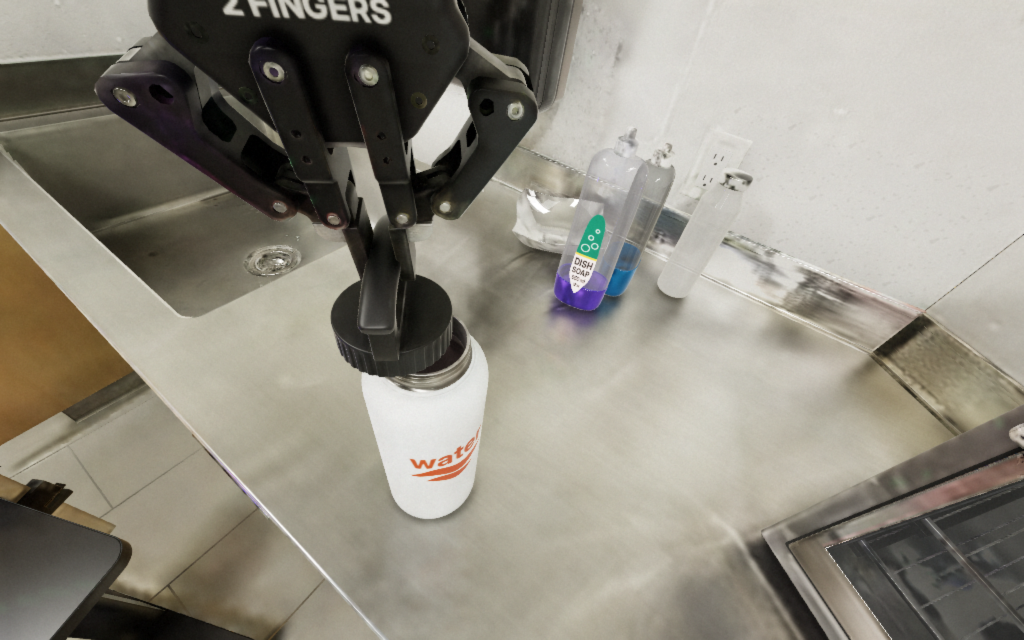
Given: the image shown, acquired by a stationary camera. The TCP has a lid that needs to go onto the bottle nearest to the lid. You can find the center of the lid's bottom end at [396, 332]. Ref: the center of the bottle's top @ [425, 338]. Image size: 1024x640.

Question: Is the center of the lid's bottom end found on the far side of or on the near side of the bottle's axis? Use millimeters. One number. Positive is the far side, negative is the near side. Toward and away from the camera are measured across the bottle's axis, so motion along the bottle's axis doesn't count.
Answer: -1.9

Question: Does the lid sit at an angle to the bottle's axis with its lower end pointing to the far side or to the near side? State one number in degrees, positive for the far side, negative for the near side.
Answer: 0

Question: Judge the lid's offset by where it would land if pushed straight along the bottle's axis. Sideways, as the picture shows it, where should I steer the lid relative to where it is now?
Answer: Further right

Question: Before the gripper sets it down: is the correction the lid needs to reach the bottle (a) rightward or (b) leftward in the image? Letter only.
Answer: a
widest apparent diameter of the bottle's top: 92 px
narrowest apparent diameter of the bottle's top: 68 px
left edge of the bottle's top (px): [377, 343]
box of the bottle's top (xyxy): [378, 307, 470, 375]
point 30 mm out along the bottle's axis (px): [423, 305]
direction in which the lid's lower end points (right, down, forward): [-0.12, 0.68, 0.72]
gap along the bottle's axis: 10.9 mm
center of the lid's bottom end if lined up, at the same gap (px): [424, 327]
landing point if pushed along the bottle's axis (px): [398, 343]
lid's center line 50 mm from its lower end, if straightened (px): [388, 269]
